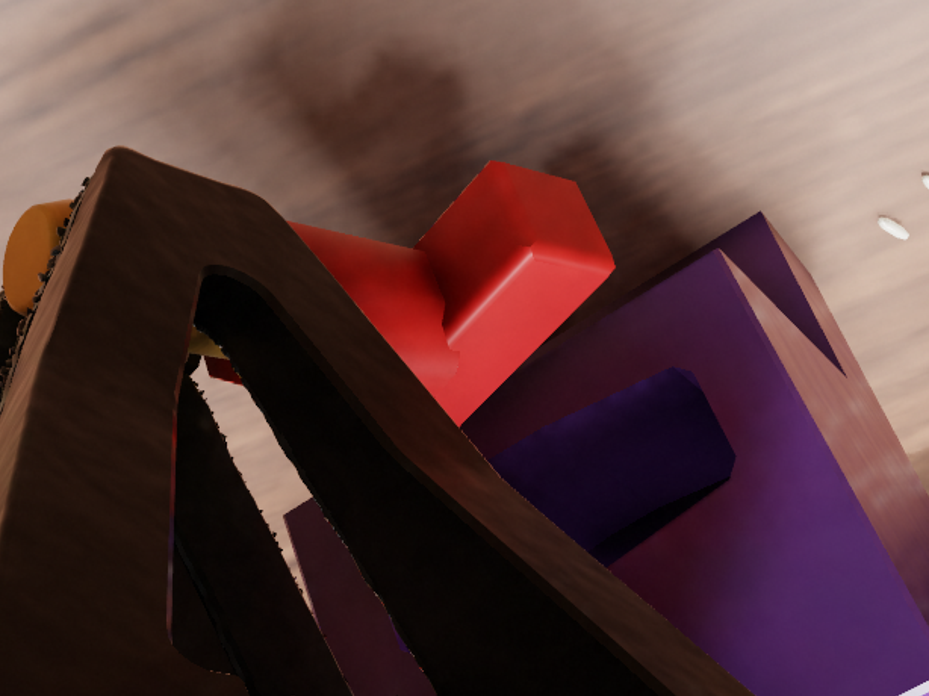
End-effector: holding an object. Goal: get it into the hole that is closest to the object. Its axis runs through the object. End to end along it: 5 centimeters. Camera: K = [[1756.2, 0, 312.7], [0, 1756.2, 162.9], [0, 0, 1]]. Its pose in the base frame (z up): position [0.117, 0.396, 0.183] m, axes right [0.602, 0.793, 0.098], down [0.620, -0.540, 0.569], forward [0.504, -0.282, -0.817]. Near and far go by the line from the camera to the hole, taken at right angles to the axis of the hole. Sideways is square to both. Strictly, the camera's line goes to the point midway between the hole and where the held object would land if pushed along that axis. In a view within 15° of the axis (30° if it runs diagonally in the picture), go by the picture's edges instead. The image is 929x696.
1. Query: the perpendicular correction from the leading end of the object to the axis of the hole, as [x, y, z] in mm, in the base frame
[3.8, -5.2, 11.7]
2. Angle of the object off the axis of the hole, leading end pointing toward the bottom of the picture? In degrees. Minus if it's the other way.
-18
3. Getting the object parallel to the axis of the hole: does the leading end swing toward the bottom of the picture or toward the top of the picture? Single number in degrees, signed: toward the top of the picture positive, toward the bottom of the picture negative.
-18
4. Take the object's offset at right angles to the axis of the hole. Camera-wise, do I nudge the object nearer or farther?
nearer
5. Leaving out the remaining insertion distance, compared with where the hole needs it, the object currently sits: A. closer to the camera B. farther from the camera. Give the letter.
B
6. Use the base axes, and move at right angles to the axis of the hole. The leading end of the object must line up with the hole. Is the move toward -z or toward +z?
+z
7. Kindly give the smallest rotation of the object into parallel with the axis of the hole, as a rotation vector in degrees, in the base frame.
[-7, 1, -21]
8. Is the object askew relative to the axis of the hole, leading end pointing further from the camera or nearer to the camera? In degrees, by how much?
Nearer, 12°
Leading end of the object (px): (484, 344)
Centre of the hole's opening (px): (544, 512)
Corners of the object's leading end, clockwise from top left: (581, 173), (629, 269), (394, 504), (361, 408)
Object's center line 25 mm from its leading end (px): (277, 305)
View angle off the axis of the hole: 31°
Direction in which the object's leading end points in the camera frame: [0.80, 0.20, 0.56]
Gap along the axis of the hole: 13 mm
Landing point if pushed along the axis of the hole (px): (543, 386)
